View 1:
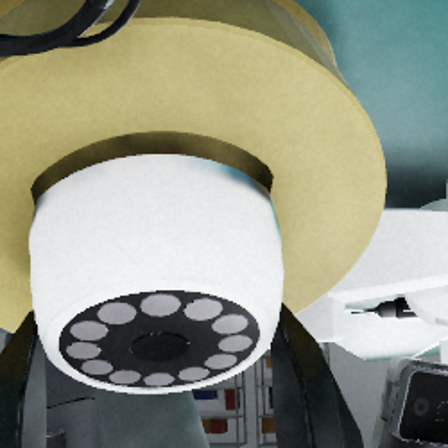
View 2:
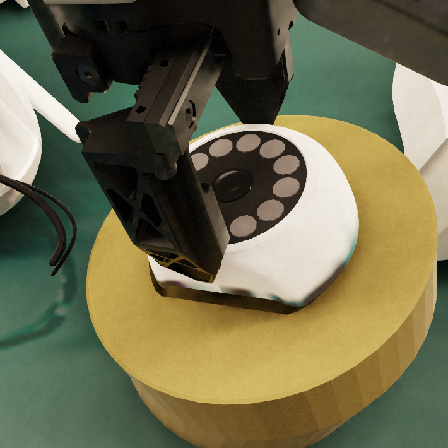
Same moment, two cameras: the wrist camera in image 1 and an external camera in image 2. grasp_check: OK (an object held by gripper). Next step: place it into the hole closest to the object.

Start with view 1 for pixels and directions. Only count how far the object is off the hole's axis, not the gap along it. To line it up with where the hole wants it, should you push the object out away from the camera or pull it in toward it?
Pull in
